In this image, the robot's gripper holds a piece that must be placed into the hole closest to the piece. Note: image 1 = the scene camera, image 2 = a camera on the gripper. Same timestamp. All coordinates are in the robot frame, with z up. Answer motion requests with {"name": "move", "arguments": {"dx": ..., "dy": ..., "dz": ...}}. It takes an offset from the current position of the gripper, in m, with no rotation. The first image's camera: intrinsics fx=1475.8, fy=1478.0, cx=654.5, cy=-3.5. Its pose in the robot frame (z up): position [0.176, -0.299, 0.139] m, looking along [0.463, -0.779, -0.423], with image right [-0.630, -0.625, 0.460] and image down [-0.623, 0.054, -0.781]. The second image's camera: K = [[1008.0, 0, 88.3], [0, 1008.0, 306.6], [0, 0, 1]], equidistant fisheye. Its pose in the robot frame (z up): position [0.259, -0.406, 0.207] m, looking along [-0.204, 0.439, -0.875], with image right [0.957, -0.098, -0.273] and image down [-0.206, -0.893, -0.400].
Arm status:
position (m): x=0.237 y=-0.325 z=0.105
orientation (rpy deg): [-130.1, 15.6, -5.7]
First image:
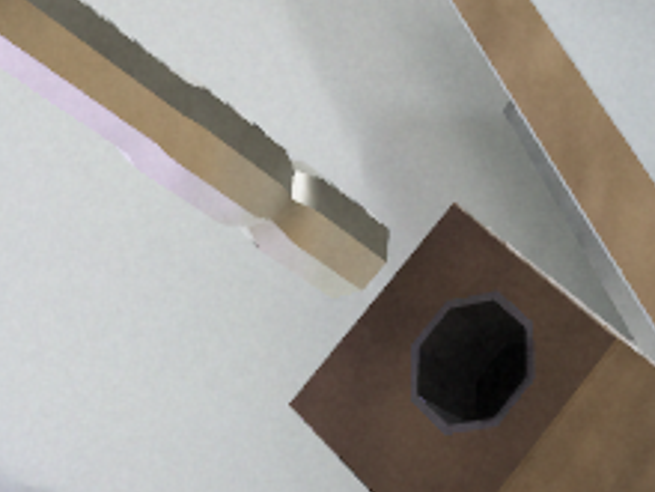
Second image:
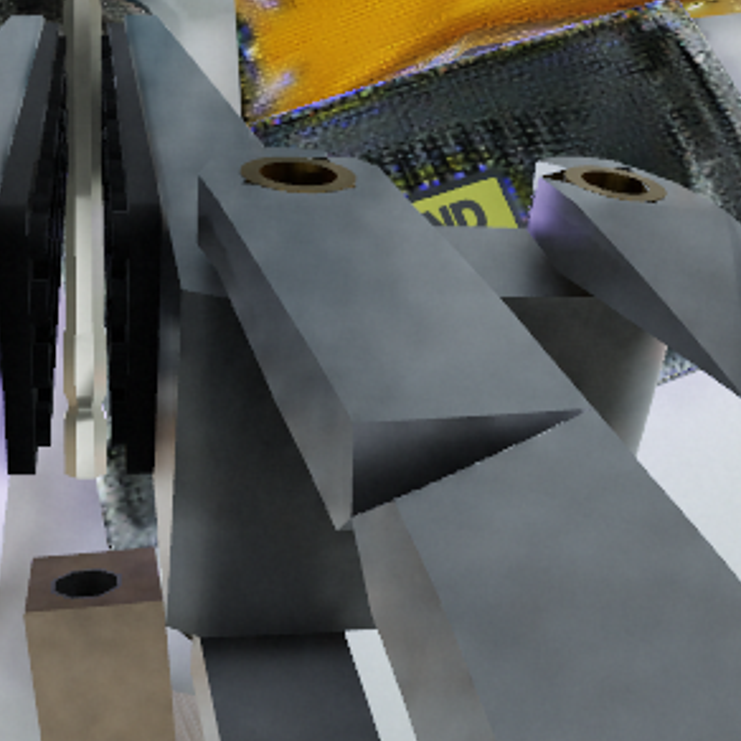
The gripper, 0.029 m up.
{"name": "move", "arguments": {"dx": 0.000, "dy": 0.000, "dz": 0.029}}
